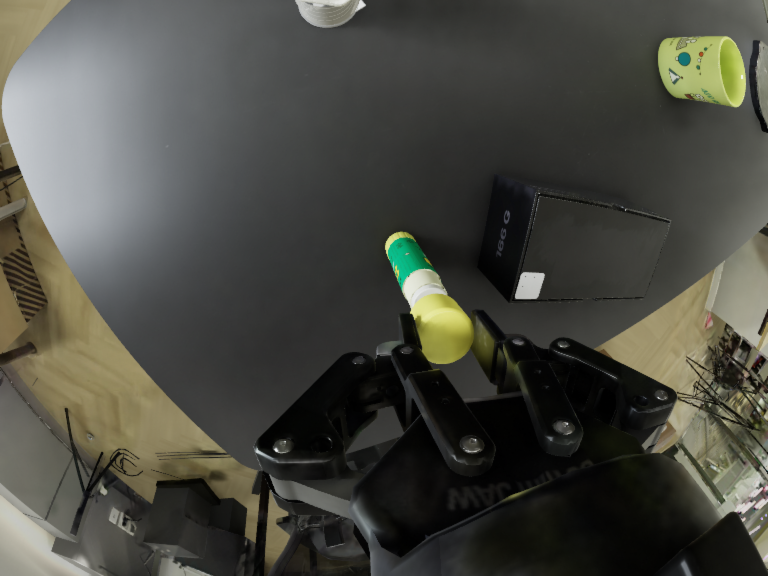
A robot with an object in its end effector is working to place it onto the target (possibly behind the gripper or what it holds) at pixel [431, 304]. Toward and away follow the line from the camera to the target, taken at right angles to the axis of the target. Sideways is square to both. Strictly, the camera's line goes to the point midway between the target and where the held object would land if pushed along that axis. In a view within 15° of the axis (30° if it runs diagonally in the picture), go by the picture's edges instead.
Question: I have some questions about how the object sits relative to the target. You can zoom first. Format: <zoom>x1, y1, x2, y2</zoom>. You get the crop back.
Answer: <zoom>370, 260, 510, 400</zoom>
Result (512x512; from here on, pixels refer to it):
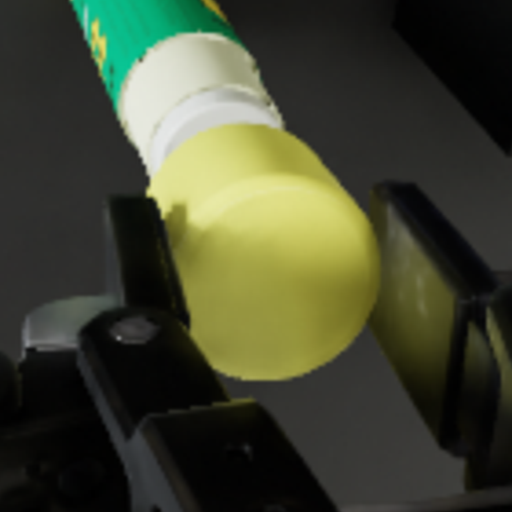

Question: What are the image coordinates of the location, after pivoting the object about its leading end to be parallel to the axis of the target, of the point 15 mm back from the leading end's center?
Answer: (266, 271)

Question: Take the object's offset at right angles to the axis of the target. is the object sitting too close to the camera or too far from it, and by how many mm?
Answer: too close to the camera, 10.9 mm

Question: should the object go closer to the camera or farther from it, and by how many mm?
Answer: farther from the camera, 10.9 mm

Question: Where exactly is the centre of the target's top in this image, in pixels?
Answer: (223, 162)

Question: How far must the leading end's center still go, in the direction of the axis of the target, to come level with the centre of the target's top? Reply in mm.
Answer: 31.1 mm

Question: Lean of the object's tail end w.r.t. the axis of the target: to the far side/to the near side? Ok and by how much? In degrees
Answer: 16° to the near side

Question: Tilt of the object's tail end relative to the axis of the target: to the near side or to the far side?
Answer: Near side

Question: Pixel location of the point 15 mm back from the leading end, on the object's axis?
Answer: (257, 248)

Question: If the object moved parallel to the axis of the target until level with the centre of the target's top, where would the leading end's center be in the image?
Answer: (191, 122)

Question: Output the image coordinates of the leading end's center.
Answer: (239, 216)
